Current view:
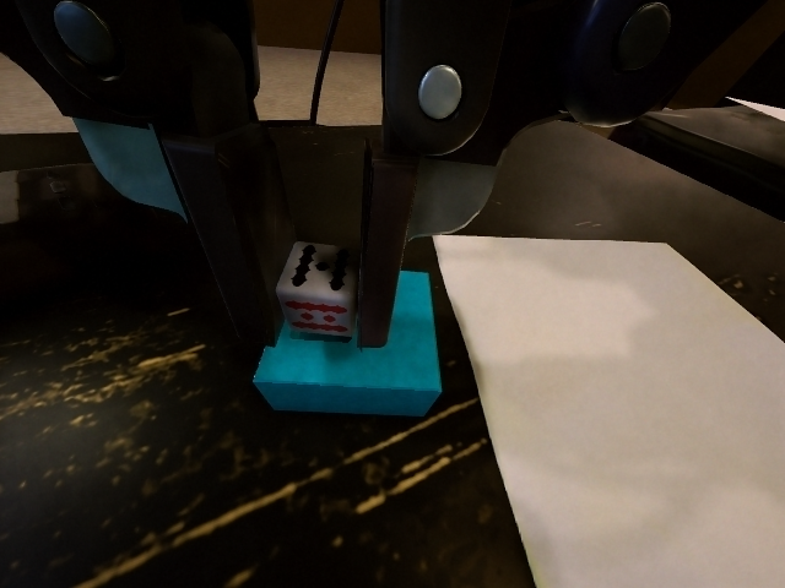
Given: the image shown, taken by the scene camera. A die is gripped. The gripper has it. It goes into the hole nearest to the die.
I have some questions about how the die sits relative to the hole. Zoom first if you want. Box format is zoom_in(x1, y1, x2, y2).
zoom_in(230, 210, 420, 400)
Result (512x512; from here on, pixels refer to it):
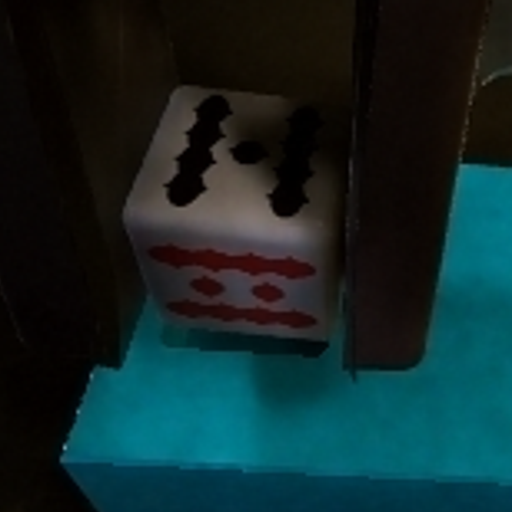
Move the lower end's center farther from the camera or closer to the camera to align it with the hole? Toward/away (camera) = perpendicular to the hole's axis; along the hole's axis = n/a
farther
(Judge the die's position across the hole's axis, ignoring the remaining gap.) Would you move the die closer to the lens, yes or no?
No
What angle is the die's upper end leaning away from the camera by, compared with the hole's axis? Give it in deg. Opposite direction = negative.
0
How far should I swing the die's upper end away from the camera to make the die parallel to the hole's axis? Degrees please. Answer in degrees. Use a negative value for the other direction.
0
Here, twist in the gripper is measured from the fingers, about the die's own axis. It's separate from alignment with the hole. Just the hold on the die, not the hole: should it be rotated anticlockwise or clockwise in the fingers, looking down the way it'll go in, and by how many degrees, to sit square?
Anticlockwise, 3°
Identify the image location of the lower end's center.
[263, 268]
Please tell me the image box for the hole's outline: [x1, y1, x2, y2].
[155, 220, 342, 357]
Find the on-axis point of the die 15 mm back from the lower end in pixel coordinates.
[252, 159]
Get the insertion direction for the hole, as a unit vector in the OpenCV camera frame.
[-0.12, 0.64, 0.76]
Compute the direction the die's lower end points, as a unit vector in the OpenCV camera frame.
[-0.13, 0.64, 0.76]
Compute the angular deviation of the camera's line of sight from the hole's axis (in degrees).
36°
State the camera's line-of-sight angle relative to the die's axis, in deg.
36°
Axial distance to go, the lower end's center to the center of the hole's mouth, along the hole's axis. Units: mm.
12 mm
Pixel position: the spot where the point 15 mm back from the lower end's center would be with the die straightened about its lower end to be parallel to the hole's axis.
[250, 158]
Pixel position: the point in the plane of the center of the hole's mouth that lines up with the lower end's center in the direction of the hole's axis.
[271, 333]
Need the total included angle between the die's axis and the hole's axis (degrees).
1°
